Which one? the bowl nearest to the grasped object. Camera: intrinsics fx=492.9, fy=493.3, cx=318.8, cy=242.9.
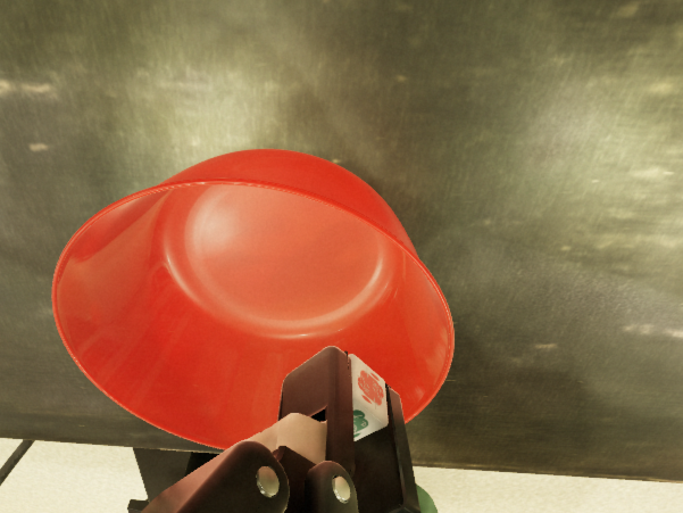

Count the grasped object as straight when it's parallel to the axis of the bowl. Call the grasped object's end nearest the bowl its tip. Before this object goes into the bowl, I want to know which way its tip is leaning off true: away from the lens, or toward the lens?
Away from the lens
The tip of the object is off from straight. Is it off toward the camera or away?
away
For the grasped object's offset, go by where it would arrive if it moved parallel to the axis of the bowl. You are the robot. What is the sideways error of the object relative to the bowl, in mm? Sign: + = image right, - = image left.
+30.1 mm
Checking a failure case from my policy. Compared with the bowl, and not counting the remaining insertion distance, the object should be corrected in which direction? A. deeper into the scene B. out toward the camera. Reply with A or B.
B
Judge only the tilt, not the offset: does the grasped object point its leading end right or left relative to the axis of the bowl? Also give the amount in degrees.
Left, 2°
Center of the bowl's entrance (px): (251, 351)
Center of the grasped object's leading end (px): (348, 377)
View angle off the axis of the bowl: 51°
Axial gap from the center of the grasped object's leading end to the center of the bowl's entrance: 0.34 cm
